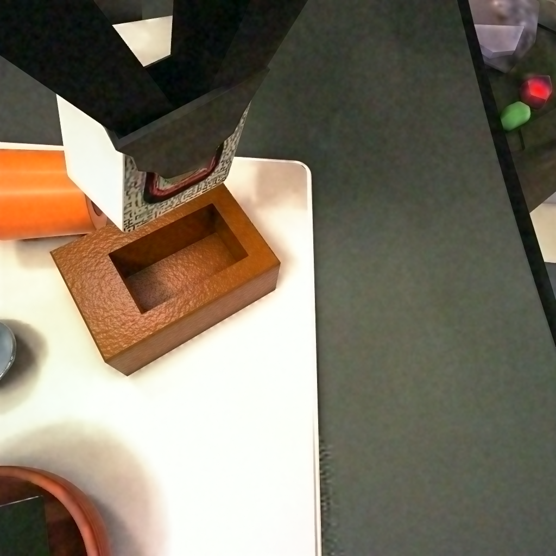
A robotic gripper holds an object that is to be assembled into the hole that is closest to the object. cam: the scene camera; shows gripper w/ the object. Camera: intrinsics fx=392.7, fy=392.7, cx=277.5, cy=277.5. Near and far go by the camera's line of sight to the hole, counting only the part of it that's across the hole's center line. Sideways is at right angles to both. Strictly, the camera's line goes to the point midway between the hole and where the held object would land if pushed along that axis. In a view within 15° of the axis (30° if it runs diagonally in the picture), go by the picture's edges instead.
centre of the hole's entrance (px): [179, 254]
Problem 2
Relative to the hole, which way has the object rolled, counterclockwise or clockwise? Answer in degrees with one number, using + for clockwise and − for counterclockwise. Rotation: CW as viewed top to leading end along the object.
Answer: -13
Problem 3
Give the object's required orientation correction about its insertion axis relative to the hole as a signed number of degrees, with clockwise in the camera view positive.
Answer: 13°
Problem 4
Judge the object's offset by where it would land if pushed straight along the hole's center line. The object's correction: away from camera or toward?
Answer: Toward the camera.
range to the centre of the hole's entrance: 14.7 cm
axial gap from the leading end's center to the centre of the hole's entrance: 37.9 mm
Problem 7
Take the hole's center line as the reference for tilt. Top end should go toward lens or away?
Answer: toward
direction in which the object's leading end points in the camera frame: [-0.32, 0.52, 0.79]
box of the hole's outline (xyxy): [107, 202, 249, 314]
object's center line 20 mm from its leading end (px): [160, 122]
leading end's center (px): [154, 181]
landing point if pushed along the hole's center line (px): [175, 246]
